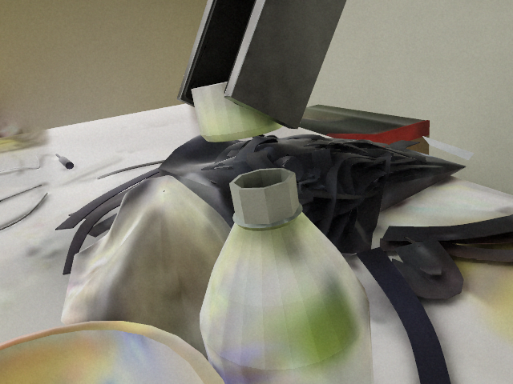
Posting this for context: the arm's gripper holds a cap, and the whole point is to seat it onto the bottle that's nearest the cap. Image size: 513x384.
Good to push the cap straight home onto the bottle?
Not yet. Move the cap 3 mm to the right and 3 mm further from the camera. Then push it straight on.
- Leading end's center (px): [244, 131]
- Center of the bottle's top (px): [262, 177]
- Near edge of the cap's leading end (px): [245, 139]
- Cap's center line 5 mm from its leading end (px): [241, 116]
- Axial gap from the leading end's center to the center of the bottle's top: 18 mm
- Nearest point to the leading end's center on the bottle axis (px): [254, 128]
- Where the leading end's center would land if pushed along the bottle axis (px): [253, 182]
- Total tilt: 3 degrees
